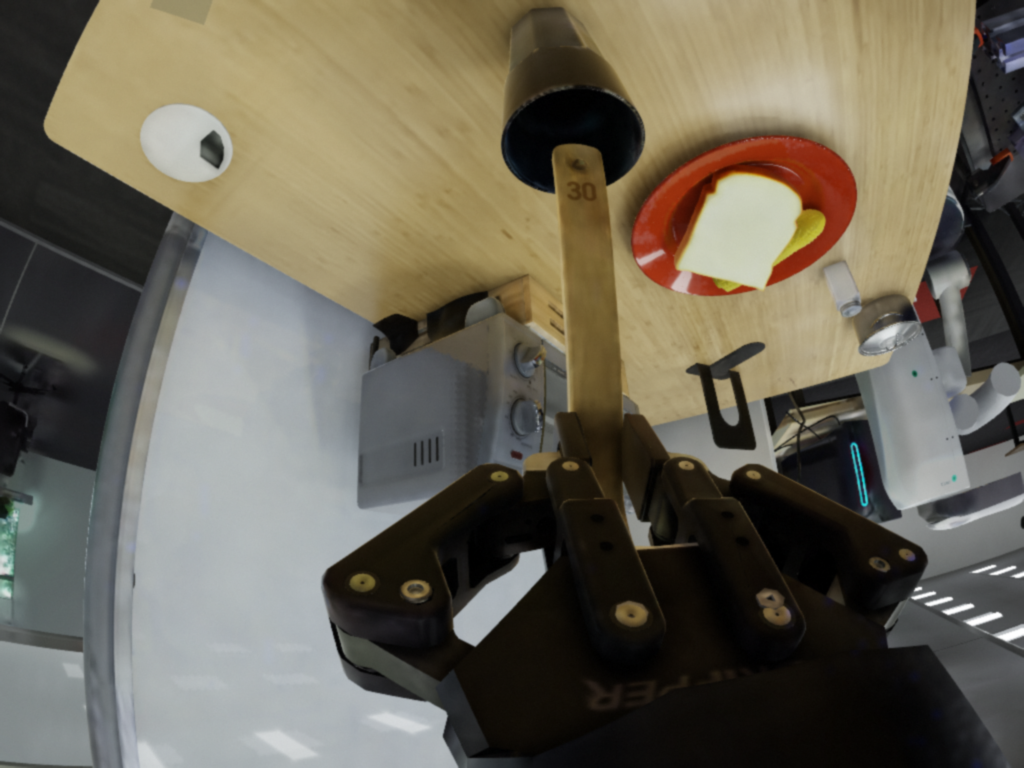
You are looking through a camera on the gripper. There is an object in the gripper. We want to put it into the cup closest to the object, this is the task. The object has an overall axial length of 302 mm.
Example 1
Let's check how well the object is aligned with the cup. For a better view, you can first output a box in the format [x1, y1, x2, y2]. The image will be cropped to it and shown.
[440, 0, 730, 290]
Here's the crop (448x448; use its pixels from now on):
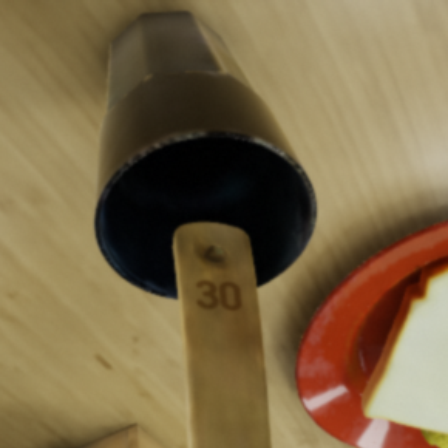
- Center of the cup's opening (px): (207, 224)

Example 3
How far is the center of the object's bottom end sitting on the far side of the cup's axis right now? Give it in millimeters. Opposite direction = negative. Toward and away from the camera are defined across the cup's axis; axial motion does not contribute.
-7.0
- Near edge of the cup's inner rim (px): (187, 139)
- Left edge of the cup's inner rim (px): (103, 246)

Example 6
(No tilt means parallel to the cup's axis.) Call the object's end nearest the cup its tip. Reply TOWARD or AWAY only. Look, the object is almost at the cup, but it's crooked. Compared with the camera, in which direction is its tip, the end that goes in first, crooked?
TOWARD

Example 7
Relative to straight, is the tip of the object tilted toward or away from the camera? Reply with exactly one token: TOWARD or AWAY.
TOWARD
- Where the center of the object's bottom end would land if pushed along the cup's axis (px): (204, 209)

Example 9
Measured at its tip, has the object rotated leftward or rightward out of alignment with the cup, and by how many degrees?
Rightward, 5°

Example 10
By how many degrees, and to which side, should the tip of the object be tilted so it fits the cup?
5° to the left
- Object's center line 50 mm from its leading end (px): (219, 347)
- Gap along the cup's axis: 11.1 mm
